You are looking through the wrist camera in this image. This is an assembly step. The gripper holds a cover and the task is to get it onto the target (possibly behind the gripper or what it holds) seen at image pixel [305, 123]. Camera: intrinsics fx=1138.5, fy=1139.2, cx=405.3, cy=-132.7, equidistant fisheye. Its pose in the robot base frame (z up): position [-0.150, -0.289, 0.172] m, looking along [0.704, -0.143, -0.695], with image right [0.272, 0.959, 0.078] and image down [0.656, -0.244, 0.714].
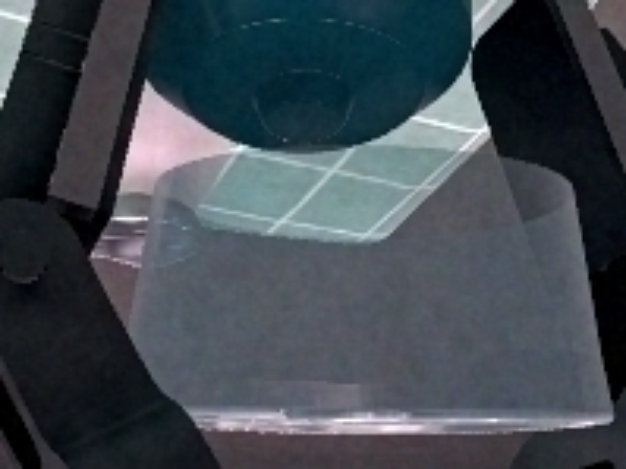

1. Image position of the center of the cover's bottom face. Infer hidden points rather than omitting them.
[363, 200]
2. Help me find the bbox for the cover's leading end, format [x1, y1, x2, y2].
[153, 143, 573, 239]
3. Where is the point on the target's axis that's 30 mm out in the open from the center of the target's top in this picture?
[314, 360]
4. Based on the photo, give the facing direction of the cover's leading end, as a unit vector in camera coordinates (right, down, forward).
[-0.01, -0.87, 0.49]
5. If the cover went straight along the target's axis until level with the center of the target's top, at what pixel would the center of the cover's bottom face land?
[358, 121]
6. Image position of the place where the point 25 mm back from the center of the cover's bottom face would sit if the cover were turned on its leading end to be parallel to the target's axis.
[378, 407]
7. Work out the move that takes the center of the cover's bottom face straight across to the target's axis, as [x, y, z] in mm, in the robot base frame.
[-2.0, -6.1, 0.0]
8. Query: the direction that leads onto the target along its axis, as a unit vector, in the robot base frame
[0.00, 0.00, -1.00]
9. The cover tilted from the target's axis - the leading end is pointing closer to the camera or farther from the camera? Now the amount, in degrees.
Closer, 15°
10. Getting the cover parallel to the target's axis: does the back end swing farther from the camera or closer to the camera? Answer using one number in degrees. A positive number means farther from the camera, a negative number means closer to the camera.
-15
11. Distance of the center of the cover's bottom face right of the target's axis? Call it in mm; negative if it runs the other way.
6.4
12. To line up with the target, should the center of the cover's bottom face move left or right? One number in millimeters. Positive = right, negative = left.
-6.4
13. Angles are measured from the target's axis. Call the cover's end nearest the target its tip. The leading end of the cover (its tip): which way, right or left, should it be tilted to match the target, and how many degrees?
Left, 4°
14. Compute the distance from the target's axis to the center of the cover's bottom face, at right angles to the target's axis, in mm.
6.4 mm
